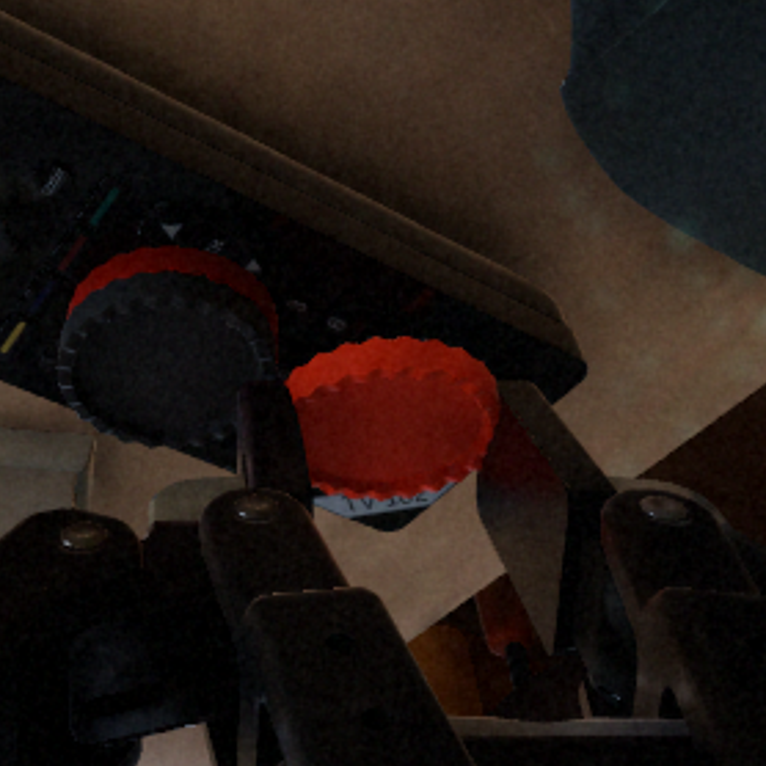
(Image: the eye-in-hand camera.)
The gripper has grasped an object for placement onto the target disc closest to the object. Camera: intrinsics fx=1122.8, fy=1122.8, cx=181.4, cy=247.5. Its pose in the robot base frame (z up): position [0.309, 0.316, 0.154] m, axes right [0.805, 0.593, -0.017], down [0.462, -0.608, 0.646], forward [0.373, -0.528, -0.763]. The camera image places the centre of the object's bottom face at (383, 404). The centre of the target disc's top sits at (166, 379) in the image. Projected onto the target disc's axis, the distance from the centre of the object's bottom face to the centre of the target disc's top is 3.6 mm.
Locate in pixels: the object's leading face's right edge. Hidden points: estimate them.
(497, 398)
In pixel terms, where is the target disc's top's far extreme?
(177, 451)
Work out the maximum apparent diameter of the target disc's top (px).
221 px
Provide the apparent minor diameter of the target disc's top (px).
151 px
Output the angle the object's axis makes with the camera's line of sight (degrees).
55.2°
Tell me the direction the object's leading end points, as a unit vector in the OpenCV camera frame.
[0.00, -0.73, 0.69]
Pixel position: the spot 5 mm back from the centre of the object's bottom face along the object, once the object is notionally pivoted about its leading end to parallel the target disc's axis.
(387, 430)
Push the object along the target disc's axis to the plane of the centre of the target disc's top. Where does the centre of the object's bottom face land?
(380, 386)
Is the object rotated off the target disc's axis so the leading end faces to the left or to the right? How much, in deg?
left, 0.2°
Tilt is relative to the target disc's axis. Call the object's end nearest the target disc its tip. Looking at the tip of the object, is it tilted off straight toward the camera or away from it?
Toward
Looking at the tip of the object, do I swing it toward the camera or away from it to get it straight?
Away
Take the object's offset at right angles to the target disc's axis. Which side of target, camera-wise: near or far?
Far.
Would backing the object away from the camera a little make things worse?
Yes
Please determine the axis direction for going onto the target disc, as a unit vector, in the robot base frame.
[0.00, 0.00, -1.00]
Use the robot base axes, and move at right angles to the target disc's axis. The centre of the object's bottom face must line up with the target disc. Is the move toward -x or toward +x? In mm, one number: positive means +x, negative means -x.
-26.4
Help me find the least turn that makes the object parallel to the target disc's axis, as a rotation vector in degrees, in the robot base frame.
[-5, -4, 0]
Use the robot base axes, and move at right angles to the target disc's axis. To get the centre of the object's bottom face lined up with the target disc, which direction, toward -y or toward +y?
-y
